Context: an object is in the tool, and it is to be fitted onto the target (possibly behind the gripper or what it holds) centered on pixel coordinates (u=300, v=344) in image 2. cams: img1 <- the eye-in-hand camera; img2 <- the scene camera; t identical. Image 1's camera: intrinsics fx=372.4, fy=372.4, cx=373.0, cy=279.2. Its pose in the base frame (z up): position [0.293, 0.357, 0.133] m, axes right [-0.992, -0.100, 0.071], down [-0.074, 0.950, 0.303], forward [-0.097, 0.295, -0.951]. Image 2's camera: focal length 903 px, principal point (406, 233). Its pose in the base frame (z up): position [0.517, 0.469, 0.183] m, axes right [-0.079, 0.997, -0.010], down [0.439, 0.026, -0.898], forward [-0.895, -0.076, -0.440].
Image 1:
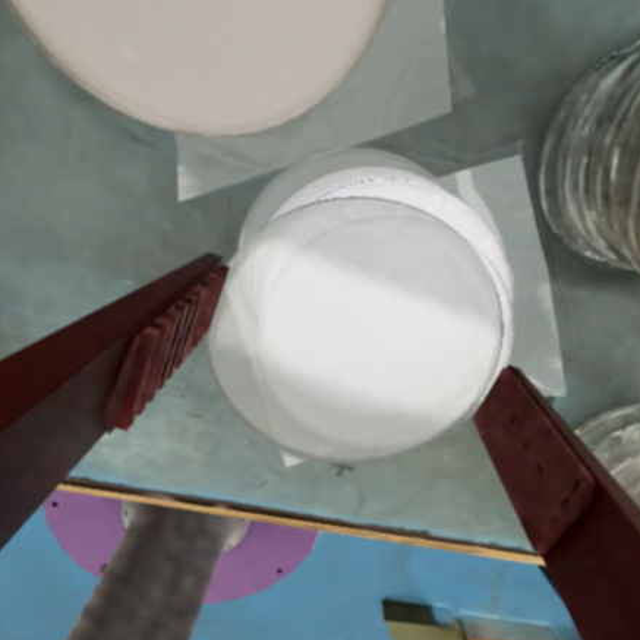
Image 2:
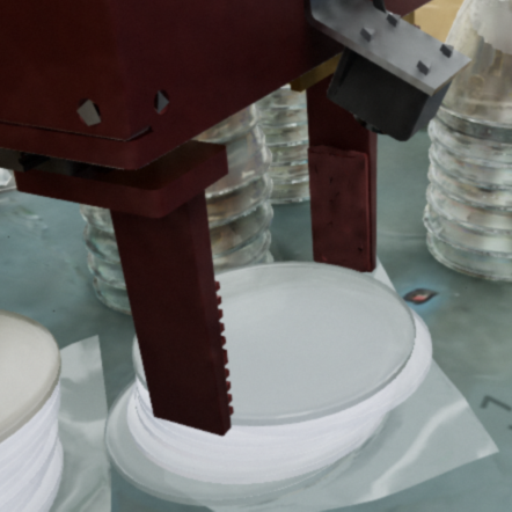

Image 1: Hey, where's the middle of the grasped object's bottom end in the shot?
(357, 343)

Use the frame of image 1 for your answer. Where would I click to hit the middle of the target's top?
(388, 344)

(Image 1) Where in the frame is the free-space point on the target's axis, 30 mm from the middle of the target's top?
(401, 400)

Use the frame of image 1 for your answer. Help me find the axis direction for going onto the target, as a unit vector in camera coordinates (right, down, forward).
[-0.07, -0.30, 0.95]

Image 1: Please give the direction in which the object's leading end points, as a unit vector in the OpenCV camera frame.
[-0.06, -0.31, 0.95]

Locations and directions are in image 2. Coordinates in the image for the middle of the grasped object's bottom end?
(276, 336)

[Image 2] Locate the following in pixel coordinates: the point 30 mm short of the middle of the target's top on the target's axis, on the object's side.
(294, 262)

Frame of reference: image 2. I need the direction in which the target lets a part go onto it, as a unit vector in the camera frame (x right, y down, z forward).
[0.01, 0.90, 0.44]

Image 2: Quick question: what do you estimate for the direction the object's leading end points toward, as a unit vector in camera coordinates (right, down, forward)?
[0.00, 0.89, 0.45]

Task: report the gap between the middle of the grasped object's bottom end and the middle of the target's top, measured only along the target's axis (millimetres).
9.9

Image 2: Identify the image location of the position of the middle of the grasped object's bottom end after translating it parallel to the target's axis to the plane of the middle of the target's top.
(278, 362)

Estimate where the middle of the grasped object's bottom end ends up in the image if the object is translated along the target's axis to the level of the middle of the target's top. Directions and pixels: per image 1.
(356, 328)

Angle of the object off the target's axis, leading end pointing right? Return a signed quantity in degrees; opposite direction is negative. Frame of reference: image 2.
-0.2

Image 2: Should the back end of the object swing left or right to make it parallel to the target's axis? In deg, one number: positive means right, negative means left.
-0.2

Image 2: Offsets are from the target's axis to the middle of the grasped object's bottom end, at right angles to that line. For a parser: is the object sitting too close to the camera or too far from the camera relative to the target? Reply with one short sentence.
It is too close to the camera.

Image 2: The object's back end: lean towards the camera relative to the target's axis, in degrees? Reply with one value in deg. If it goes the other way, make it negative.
0.9

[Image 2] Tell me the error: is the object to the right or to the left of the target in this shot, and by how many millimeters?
To the left, 7.4 millimeters

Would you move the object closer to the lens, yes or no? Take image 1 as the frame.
No
